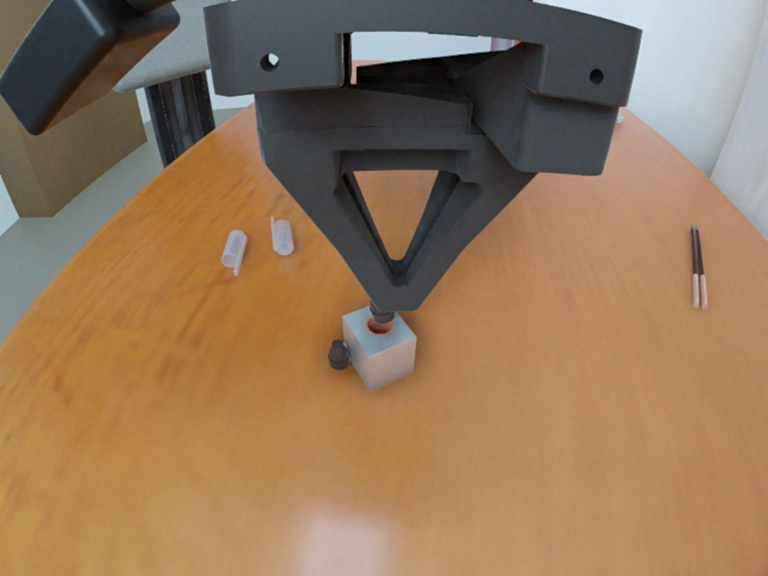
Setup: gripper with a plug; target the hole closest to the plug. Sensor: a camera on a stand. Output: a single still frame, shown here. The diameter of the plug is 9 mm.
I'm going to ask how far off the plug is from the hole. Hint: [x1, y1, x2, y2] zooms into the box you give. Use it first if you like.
[340, 250, 440, 350]
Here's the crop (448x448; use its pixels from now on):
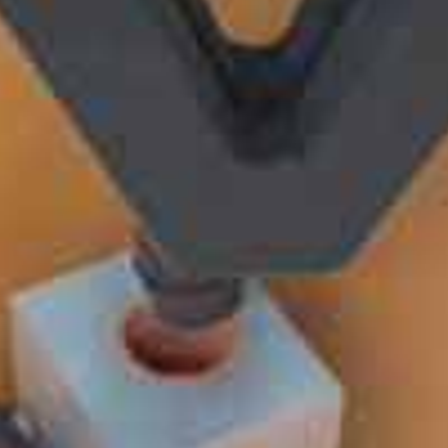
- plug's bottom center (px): (198, 300)
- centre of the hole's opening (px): (178, 334)
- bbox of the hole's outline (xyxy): [122, 293, 235, 377]
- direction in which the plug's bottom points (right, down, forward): [0.16, 0.73, 0.67]
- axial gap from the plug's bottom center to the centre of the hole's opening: 4.2 mm
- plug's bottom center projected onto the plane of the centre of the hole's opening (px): (197, 333)

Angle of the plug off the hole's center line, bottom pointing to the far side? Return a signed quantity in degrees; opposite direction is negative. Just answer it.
0

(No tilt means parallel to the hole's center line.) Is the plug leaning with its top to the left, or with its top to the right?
Top to the left

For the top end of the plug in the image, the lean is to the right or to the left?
left

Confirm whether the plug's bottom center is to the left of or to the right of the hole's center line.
right

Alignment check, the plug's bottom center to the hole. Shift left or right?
left
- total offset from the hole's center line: 1.6 mm
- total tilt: 9°
